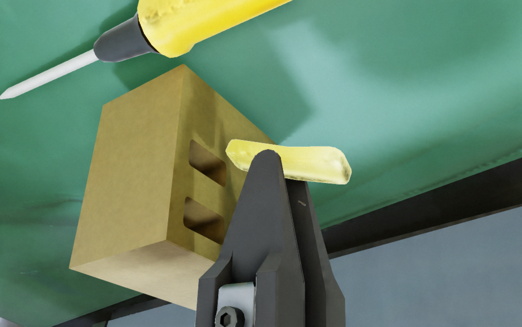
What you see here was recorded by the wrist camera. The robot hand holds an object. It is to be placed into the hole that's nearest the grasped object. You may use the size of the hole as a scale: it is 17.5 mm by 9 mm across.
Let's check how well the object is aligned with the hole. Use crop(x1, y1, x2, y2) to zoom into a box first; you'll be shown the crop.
crop(140, 0, 390, 250)
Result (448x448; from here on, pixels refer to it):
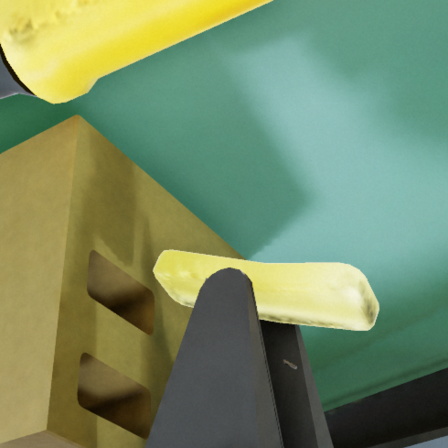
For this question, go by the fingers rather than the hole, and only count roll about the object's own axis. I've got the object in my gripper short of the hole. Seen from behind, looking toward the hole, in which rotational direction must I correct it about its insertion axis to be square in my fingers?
Counter-clockwise
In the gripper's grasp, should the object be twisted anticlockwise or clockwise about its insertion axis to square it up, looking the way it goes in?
Anticlockwise
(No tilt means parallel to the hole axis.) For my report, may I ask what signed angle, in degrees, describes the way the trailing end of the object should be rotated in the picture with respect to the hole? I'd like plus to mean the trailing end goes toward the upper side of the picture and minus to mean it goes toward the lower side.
+21.9°
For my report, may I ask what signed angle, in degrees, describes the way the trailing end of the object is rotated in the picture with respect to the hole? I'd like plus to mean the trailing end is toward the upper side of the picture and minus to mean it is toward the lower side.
-21.9°
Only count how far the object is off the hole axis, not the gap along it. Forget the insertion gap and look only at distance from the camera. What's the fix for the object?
Move it away from the camera.
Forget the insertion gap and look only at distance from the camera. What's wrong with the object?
Too close to the camera.
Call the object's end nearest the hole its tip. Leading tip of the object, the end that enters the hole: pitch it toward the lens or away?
Toward the lens
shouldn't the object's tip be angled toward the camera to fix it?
yes
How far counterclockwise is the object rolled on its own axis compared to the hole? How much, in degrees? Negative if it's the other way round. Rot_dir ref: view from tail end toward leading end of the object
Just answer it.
-5.6
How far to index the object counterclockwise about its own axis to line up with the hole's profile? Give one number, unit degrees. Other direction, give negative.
5.6
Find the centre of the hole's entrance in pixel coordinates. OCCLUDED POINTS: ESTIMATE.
(122, 293)
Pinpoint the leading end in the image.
(165, 277)
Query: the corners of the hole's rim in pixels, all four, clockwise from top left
(89, 246), (155, 293), (153, 338), (85, 294)
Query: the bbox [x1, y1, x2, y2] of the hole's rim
[85, 246, 155, 338]
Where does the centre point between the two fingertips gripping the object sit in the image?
(243, 285)
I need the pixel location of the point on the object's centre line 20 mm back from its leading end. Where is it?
(275, 291)
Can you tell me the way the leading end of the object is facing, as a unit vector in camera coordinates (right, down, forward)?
[-0.83, -0.11, 0.54]
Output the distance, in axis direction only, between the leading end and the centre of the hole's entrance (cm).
1.04 cm
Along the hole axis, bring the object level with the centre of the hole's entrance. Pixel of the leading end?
(114, 296)
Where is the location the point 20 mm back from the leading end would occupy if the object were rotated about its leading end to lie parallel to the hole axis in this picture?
(274, 236)
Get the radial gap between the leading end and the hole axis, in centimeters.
0.24 cm
